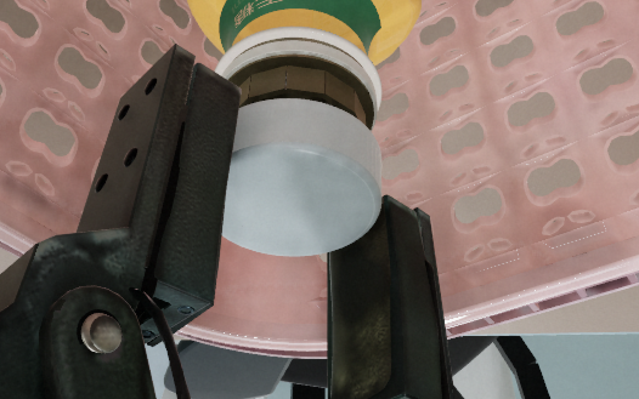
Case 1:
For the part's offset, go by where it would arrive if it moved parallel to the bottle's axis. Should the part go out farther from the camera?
Yes
